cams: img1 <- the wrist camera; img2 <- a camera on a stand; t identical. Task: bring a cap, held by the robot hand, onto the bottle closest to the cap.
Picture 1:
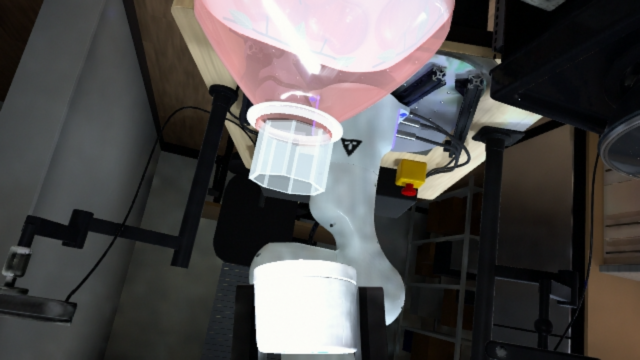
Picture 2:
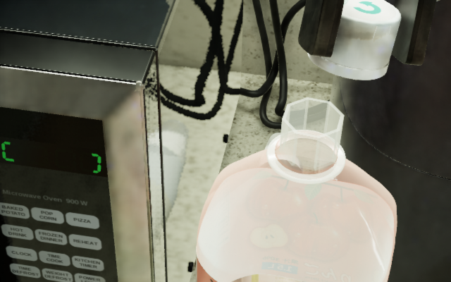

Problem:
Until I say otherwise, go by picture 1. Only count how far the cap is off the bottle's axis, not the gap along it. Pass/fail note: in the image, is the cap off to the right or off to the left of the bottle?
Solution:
Off to the right
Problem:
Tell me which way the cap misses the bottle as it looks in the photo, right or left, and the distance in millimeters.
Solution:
Right, 10.8 millimeters
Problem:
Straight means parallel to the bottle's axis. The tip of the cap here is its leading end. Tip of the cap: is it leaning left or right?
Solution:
Left.
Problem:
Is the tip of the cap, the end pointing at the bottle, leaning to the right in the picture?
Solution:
No
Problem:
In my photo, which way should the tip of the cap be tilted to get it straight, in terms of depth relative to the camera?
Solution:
Toward the camera
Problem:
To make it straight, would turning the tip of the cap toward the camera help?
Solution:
Yes
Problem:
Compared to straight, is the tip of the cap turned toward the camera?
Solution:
No
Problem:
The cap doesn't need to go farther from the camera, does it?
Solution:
Yes, it does.
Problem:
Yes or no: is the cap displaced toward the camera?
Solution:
Yes
